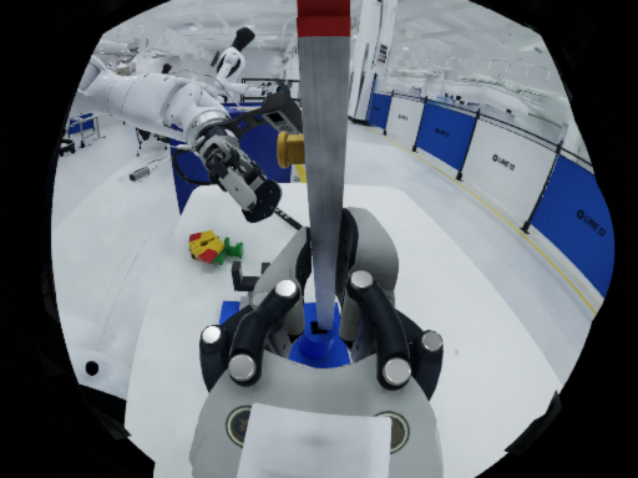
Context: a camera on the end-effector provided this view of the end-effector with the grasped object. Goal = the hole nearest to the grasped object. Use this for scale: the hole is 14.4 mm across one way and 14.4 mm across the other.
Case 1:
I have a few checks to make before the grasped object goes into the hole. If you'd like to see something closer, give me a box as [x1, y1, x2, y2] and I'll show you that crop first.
[260, 240, 390, 370]
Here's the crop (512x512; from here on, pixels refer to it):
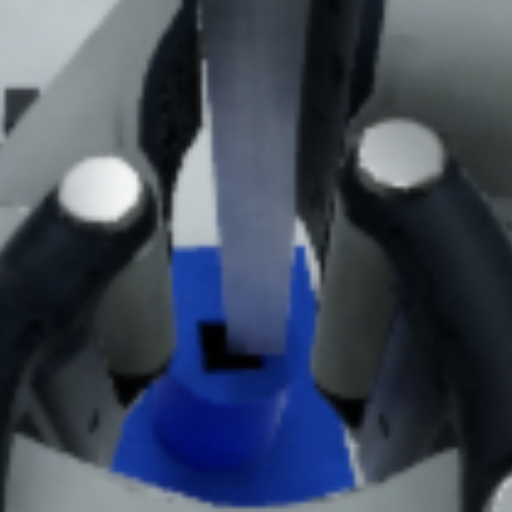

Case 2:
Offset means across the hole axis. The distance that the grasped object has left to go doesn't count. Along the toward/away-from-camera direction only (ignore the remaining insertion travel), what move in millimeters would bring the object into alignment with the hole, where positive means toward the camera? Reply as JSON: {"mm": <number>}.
{"mm": 3.8}

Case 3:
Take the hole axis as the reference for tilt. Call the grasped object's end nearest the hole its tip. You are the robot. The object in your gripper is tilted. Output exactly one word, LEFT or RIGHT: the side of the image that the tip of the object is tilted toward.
RIGHT

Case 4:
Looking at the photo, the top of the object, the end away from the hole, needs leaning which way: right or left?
right

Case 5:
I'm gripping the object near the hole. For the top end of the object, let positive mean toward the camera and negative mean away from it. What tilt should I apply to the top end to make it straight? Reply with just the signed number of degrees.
-17.1

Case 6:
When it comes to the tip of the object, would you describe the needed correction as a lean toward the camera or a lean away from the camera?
Toward

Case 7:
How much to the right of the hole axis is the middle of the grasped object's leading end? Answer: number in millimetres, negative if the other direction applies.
5.4

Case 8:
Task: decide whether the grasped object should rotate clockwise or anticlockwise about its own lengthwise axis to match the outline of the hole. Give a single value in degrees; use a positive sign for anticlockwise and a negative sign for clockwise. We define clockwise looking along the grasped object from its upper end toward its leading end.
8.3

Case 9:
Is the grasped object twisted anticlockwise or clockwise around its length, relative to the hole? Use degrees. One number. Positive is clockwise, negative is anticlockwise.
8.3

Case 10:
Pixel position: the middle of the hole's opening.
(230, 344)

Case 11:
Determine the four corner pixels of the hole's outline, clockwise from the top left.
(198, 321), (256, 319), (264, 368), (204, 370)

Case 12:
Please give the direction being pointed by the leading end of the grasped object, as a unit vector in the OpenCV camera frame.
[0.02, 0.62, 0.78]

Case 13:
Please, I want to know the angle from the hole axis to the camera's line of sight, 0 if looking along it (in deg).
33.7°

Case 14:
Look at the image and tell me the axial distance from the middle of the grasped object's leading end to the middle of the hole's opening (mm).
4.4 mm

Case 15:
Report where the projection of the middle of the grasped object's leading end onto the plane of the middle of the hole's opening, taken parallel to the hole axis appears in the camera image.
(254, 338)

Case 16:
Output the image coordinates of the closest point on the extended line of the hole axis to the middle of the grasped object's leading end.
(232, 335)
